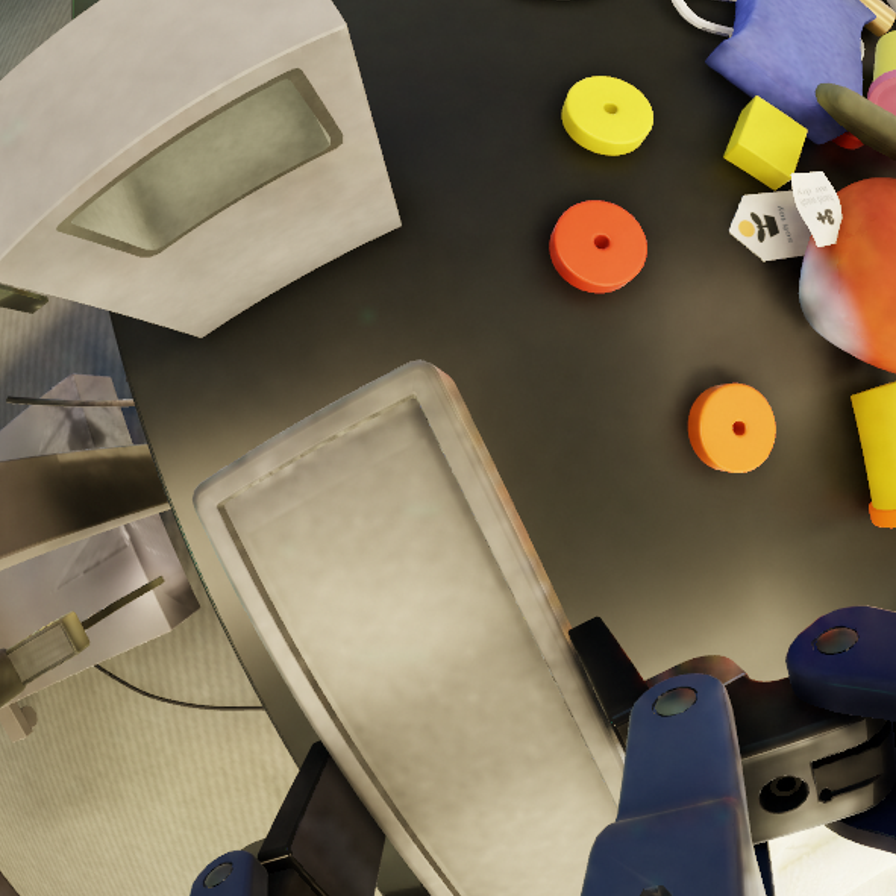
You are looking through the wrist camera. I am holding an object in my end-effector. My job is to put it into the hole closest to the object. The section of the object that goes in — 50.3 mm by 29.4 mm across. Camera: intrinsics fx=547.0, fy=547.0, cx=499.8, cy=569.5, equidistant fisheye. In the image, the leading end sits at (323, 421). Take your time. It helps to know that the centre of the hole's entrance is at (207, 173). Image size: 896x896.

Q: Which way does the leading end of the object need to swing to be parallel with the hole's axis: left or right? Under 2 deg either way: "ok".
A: ok
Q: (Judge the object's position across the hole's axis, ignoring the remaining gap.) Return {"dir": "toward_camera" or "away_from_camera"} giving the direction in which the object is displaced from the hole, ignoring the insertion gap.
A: {"dir": "toward_camera"}
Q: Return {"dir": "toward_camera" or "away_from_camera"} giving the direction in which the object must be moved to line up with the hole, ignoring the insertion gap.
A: {"dir": "away_from_camera"}
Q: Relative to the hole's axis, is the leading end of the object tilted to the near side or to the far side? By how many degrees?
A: 2.1 deg to the far side
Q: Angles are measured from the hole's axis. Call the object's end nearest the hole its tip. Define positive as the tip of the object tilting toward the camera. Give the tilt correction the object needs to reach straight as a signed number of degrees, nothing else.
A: 2.1
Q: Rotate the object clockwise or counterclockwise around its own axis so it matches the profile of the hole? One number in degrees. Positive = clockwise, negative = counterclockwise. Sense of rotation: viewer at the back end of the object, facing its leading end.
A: +0.4
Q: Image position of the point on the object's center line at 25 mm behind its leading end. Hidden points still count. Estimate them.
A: (383, 540)
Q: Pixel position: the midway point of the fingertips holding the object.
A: (474, 721)
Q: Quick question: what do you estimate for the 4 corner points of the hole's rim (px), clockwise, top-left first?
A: (70, 221), (298, 72), (332, 146), (147, 258)
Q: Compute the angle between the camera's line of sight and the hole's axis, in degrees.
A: 54.4
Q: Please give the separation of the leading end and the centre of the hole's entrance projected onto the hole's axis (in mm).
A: 65.8
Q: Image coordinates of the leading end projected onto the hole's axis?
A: (323, 426)
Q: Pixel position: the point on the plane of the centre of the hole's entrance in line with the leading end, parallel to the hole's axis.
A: (203, 158)
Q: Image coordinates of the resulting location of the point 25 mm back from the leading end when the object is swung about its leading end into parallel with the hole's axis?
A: (383, 539)
